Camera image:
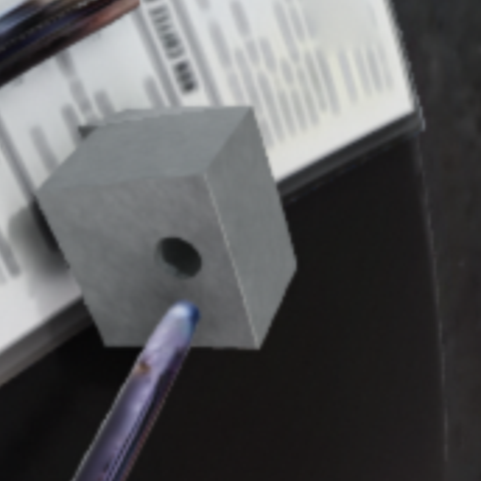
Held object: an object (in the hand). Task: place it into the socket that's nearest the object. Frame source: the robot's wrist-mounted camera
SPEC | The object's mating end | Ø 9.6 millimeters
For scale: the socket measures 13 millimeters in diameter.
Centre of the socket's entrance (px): (177, 258)
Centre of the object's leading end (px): (186, 311)
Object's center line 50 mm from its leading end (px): (117, 445)
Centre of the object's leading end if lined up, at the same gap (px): (167, 272)
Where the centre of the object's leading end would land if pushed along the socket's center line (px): (194, 296)
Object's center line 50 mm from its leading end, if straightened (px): (108, 446)
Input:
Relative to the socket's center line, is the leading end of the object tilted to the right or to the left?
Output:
Left
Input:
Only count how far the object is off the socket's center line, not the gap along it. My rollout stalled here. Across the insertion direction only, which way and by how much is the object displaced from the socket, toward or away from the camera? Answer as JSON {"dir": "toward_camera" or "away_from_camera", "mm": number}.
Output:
{"dir": "away_from_camera", "mm": 8.3}
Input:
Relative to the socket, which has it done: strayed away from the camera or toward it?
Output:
away
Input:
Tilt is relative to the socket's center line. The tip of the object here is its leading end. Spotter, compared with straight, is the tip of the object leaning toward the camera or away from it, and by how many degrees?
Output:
Away from the camera, 2°
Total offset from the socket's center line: 12.1 mm
